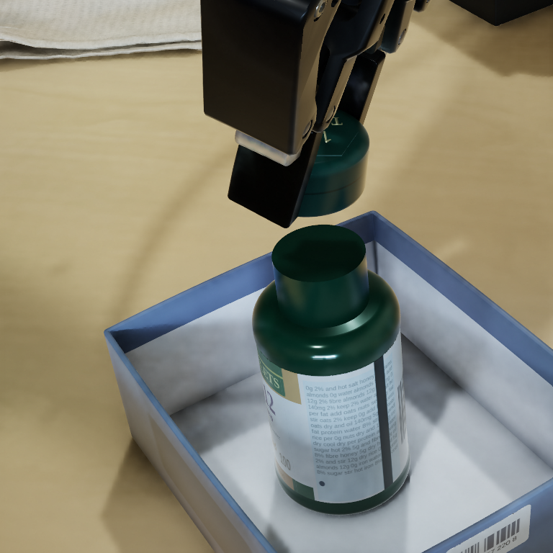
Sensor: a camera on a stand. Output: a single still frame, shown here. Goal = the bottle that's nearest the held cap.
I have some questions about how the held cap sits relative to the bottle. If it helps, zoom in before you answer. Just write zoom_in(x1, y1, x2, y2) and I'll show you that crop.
zoom_in(190, 120, 400, 330)
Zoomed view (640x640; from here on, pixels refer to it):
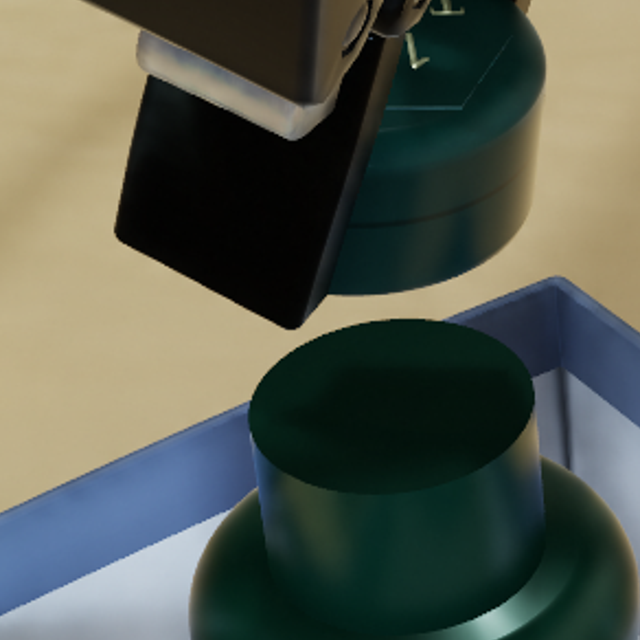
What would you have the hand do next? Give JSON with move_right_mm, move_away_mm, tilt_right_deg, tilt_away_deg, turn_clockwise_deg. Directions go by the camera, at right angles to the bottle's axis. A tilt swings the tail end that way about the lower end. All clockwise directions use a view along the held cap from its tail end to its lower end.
{"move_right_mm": 2.2, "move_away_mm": -3.4, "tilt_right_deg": -8, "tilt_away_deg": 2, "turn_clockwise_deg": 0}
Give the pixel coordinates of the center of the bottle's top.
(390, 403)
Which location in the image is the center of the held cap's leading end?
(344, 186)
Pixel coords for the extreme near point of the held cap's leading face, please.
(356, 300)
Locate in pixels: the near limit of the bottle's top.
(401, 493)
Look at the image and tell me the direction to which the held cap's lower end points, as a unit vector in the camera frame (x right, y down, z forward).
[-0.02, 0.77, 0.64]
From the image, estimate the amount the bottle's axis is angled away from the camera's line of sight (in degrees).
53
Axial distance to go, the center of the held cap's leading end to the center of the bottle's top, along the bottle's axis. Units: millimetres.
26 mm
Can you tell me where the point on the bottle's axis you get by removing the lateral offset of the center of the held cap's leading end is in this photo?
(367, 202)
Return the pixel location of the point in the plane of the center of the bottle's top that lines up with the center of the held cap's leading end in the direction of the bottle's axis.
(368, 387)
